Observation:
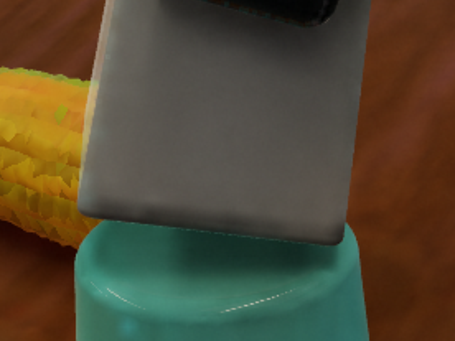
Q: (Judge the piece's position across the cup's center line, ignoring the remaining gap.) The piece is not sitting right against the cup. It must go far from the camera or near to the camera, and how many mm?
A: Near to the camera, by 5.6 mm.
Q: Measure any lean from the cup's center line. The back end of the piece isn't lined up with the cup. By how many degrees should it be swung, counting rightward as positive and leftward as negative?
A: -11.6°
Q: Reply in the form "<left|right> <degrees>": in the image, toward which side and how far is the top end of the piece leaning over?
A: right 11.6
